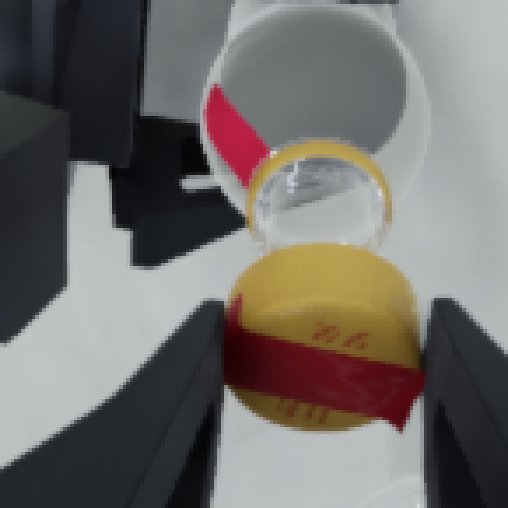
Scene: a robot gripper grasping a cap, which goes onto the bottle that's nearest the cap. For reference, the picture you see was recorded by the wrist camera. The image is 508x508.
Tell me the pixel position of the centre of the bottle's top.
(321, 245)

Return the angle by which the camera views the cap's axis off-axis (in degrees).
44

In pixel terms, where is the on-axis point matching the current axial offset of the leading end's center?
(324, 356)

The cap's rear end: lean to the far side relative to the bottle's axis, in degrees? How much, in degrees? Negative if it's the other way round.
+5

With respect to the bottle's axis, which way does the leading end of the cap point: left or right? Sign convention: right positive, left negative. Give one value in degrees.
+2

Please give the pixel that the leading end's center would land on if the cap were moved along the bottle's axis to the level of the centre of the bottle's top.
(319, 209)

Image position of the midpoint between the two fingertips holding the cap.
(326, 333)

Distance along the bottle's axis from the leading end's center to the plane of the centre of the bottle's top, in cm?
3.3 cm

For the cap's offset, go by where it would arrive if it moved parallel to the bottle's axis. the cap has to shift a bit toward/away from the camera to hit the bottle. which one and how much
away, 8 mm

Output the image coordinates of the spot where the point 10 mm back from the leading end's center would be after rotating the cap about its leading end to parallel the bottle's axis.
(323, 357)

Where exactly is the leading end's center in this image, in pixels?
(322, 316)
